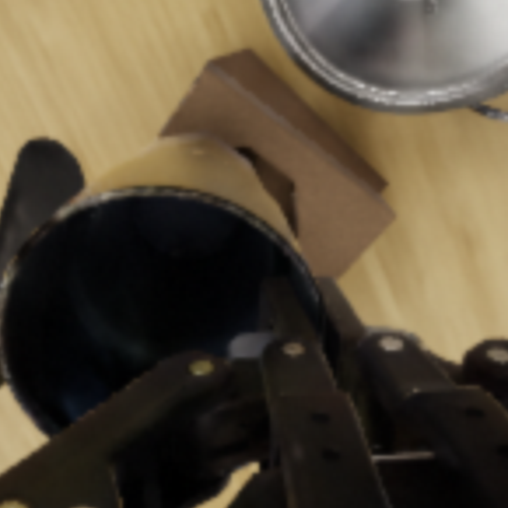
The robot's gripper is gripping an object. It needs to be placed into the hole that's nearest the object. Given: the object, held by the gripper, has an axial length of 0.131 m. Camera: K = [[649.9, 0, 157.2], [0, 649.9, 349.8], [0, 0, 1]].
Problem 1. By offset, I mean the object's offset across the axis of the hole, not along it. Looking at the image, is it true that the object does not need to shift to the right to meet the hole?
No
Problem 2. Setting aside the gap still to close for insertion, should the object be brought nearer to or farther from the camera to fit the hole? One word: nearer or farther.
farther
